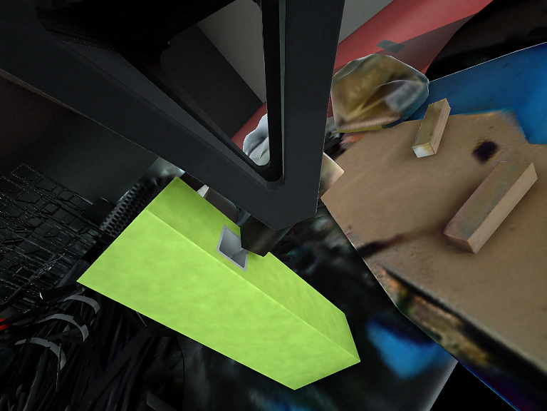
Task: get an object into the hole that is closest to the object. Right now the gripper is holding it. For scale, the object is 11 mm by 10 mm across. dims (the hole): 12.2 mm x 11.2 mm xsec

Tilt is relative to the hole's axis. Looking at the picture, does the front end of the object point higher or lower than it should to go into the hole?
lower
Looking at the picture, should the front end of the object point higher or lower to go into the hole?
higher
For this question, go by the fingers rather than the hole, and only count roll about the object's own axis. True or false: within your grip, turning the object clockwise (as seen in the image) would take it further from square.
False
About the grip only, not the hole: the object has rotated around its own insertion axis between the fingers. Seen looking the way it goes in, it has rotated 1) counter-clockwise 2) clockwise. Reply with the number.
1
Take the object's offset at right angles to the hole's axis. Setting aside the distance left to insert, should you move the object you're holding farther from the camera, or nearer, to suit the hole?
Nearer
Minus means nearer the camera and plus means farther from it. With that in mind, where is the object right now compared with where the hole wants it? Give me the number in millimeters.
+5.4 mm
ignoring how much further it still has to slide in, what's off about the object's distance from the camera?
it's too far
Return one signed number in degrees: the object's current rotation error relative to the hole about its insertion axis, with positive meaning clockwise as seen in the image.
-9
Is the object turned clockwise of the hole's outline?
No.
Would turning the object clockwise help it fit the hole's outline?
Yes.
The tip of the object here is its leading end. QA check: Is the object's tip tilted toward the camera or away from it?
The tip is tilted 3° away from the camera.
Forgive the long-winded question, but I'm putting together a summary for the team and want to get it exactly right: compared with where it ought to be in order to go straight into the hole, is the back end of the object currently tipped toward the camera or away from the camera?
Toward
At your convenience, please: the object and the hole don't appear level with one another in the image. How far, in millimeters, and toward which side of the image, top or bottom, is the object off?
Toward the bottom, 2.3 mm
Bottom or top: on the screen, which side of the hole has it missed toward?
bottom
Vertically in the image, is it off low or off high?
Low
